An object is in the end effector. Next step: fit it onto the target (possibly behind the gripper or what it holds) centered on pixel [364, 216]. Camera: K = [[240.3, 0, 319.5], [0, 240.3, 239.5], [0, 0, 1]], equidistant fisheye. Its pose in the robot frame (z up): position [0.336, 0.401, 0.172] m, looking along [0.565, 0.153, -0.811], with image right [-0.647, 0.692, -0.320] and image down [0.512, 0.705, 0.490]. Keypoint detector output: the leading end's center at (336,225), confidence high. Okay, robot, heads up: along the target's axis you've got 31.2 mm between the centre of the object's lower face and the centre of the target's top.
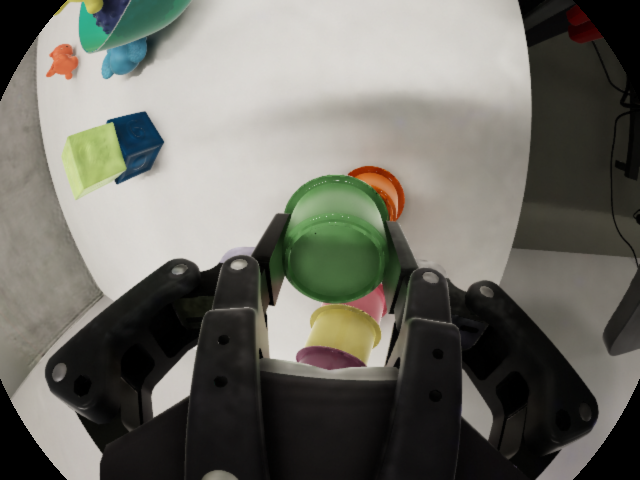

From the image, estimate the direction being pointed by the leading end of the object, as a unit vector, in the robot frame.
[0.18, -0.17, -0.97]
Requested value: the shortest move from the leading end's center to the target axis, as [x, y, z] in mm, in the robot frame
[-1.7, 12.2, 0.0]
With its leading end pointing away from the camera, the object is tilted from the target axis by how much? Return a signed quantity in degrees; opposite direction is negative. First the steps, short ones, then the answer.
Leading end at (336,225)
30 mm back along its center line: (334,258)
If it were straight, that would be at (317,257)
The difference has a component of 5.9 px towards the camera
At about 1.89 px/mm, that's 5.9 / 1.89 = 3.1 mm
Its rear end leans asin(3.1 / 30) = 6° that way, so its leading end points away from the camera
Final answer: +6
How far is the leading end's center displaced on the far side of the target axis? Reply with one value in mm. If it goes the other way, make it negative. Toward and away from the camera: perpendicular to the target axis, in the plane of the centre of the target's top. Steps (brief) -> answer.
Leading end at (336,225), target at (364,216)
Gap along the axis ≈ 31.2 mm
Pushed straight on, it lands at (349,203)
Its miss has a component of 4.6 px towards the camera
Scale that way ≈ 1.43 px/mm
Offset = 4.6 / 1.43 = 3.2 mm
Final answer: -3.2
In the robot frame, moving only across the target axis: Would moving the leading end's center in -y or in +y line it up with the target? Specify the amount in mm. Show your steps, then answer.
Move right ≈ 11.9 mm, along [-0.39, 0.92, 0.00]
Move away from the camera ≈ 3.2 mm, along [0.92, 0.39, 0.00]
y: 11.9 × 0.92 + 3.2 × 0.39 = 12.2 mm
Final answer: +y, 12.2 mm
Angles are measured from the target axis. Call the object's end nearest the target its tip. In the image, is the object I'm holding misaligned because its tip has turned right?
No
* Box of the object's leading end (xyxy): [284, 173, 388, 268]
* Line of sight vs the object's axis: 26°
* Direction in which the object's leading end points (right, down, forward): [0.08, -0.50, 0.86]
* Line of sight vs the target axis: 26°
